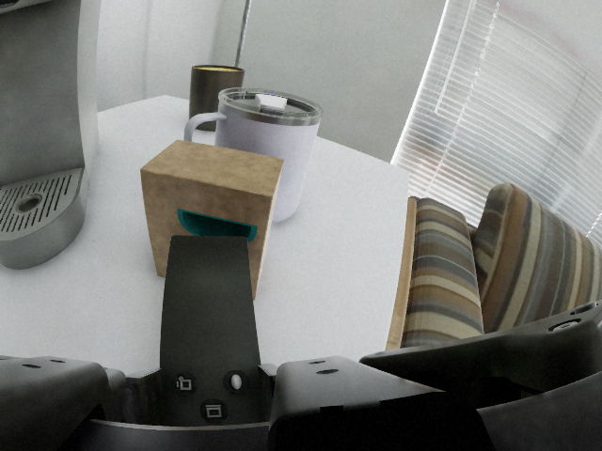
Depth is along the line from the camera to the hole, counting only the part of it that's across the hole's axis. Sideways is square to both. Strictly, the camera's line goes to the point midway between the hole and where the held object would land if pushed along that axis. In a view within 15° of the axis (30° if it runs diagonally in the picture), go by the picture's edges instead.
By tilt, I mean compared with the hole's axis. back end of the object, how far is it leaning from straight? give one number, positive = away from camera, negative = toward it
+2.6°

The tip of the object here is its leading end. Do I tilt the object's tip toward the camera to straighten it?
No.

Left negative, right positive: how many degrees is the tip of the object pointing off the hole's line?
-18.3°

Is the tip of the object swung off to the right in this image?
No.

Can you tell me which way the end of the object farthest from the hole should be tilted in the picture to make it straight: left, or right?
Left
